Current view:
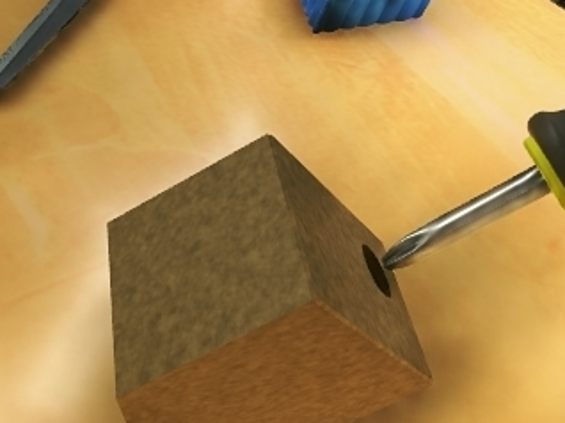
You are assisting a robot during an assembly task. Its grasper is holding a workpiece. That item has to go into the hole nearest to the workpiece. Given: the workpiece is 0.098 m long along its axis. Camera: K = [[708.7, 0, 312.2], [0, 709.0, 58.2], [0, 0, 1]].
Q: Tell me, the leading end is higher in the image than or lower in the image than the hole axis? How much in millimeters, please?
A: 0 mm

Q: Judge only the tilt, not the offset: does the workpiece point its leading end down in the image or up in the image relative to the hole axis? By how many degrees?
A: down, 1.1°

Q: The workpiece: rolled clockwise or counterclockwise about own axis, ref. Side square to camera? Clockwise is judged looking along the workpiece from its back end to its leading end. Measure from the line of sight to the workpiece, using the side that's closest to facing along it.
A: clockwise

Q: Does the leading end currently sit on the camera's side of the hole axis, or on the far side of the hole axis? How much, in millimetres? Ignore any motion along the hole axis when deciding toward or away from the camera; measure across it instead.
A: 0 mm

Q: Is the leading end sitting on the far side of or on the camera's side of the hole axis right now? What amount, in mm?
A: 0 mm
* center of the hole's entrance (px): (376, 271)
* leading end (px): (384, 264)
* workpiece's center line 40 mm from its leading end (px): (558, 171)
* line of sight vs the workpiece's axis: 77.3°
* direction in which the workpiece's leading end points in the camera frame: [-0.85, 0.51, 0.17]
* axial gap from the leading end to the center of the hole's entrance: 2 mm
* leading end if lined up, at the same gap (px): (385, 266)
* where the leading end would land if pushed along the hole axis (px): (375, 269)
